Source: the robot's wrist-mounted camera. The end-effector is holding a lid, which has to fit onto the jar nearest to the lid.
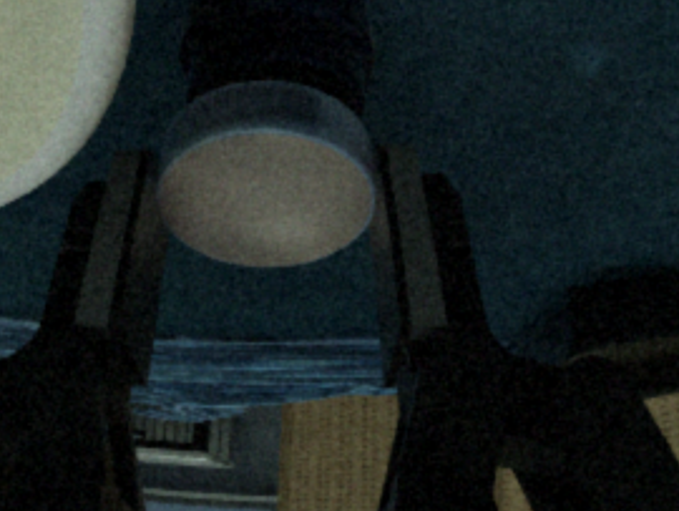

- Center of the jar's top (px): [275, 109]
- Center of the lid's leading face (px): [266, 159]
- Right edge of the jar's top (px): [365, 112]
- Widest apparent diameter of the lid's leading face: 208 px
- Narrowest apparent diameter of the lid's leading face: 141 px
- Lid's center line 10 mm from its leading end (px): [265, 199]
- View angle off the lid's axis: 47.6°
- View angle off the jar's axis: 55.6°
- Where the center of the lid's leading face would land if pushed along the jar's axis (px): [268, 110]
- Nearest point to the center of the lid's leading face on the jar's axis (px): [274, 159]

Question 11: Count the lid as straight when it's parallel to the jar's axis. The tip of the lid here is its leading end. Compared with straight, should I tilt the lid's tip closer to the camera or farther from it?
Closer to the camera.

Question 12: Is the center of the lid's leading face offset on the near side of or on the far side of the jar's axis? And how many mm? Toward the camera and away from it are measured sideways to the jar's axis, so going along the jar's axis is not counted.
Far side, 0.1 mm
